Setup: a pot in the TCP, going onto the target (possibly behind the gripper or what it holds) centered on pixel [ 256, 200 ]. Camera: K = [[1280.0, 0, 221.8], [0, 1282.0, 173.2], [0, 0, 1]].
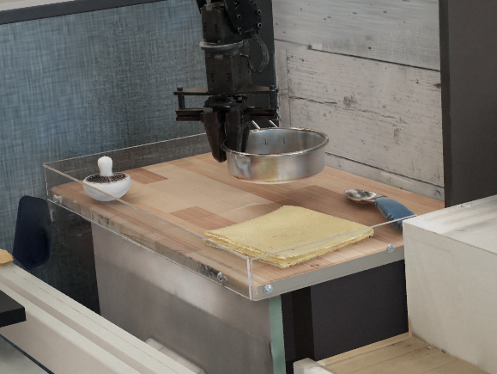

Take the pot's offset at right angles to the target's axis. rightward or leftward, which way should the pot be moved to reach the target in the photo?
leftward
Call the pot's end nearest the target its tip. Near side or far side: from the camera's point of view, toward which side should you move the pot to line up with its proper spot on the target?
Far side
